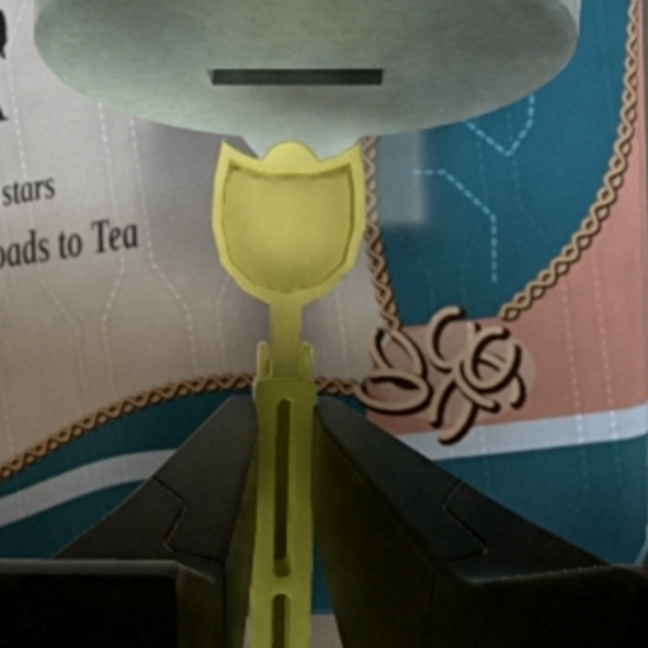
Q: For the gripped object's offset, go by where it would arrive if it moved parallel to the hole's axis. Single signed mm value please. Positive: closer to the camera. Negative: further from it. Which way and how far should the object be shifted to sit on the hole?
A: 1.5
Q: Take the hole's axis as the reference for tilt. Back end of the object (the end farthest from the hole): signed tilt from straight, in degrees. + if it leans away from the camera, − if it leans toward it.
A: 4°
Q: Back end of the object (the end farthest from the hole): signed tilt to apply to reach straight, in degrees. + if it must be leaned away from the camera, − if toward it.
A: -4°
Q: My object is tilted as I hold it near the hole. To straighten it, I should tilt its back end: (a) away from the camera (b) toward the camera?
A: b
